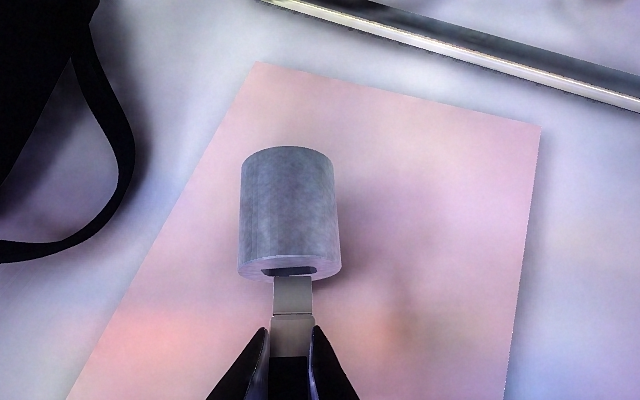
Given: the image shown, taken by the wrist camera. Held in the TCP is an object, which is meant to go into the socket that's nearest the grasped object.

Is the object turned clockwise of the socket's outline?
Yes.
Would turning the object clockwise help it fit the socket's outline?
No.
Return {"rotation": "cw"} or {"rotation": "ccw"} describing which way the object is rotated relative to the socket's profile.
{"rotation": "cw"}
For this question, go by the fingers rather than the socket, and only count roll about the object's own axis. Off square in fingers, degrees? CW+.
+6°
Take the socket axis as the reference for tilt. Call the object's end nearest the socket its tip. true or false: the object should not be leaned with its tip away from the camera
true
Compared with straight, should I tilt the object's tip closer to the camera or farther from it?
Closer to the camera.
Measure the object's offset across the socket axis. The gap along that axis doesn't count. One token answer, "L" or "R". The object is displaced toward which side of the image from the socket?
R
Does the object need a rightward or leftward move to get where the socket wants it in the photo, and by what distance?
Leftward, 0.8 mm
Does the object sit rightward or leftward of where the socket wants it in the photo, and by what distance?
Rightward, 0.8 mm
